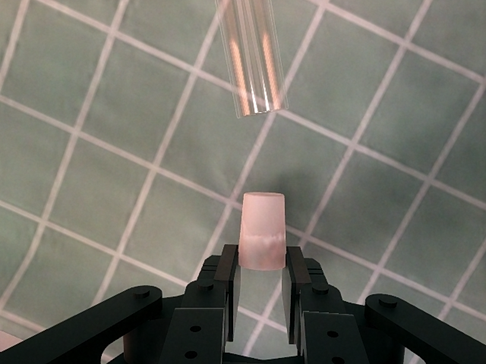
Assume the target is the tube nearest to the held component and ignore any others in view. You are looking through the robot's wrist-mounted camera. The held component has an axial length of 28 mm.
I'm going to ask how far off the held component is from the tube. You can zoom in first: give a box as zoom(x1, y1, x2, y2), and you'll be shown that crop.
zoom(110, 40, 360, 290)
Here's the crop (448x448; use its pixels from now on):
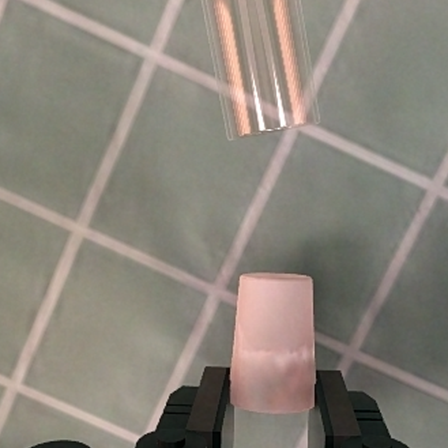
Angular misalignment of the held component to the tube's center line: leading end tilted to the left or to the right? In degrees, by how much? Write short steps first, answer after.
Leading end at (276,275)
20 mm back along its center line: (273,365)
If it were straight, that would be at (291,360)
The difference has a component of 18.8 px to the left
At about 4.49 px/mm, that's 18.8 / 4.49 = 4.2 mm
Its back end leans asin(4.2 / 20) = 12° that way, so its leading end points to the right
=> Right, 12°
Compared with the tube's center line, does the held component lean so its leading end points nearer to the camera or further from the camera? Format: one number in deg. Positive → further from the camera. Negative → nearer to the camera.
9
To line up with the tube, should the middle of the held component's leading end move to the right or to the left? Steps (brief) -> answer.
Leading end at (276,275), tube at (273,131)
Gap along the axis ≈ 30.6 mm
Pushed straight in, it lands at (250,136)
Its miss has a component of 23.9 px to the left
Scale that way ≈ 4.75 px/mm
Offset = 23.9 / 4.75 = 5.0 mm
=> Right
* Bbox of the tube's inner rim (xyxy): [231, 123, 316, 139]
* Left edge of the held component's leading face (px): (239,274)
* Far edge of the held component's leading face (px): (275,272)
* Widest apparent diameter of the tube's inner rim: 86 px
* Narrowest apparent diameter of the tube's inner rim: 1 px
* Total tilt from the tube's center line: 15°
